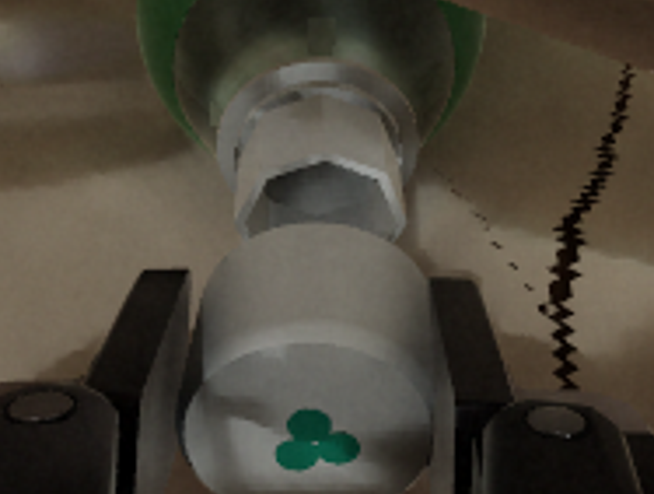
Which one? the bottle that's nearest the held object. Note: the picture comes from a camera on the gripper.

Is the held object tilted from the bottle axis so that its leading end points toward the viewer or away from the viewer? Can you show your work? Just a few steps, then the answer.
If it were straight, the held object would be seen about 44° from end-on
It's seen about 42° from end-on
Its tail end leans 44 - 42 = 2° toward the viewer, so its leading end points away from the viewer
So: away
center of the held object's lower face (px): (318, 319)
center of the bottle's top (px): (320, 223)
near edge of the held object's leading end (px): (316, 222)
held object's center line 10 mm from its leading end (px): (313, 377)
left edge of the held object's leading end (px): (199, 319)
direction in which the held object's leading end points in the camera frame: [-0.03, -0.42, 0.90]
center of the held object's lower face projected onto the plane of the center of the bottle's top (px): (316, 222)
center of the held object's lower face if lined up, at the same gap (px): (322, 320)
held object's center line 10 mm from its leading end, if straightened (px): (319, 379)
